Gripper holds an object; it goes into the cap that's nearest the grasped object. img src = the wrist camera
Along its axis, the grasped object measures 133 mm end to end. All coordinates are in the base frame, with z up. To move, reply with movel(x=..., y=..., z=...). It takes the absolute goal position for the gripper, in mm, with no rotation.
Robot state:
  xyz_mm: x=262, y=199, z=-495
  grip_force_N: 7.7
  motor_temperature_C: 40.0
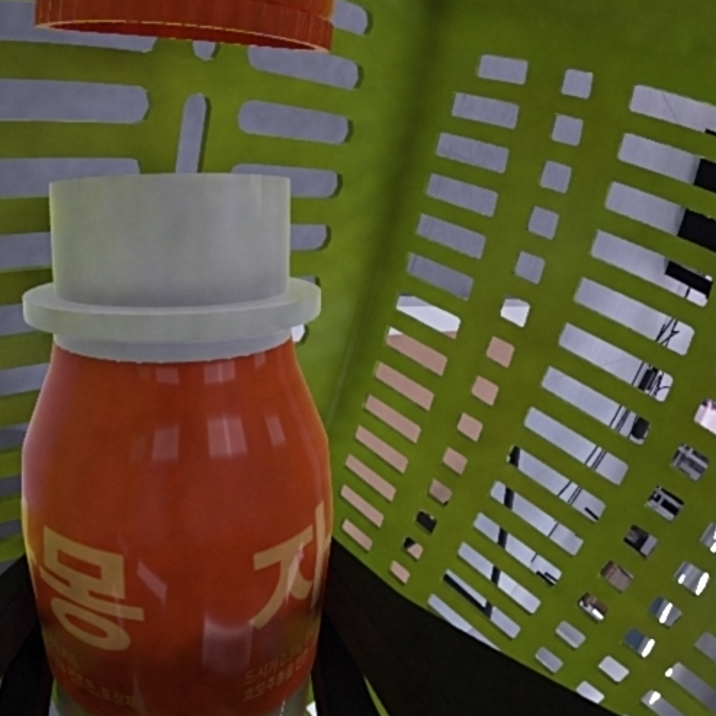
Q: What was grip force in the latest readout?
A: 7.7 N

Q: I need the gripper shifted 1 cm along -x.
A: movel(x=252, y=199, z=-495)
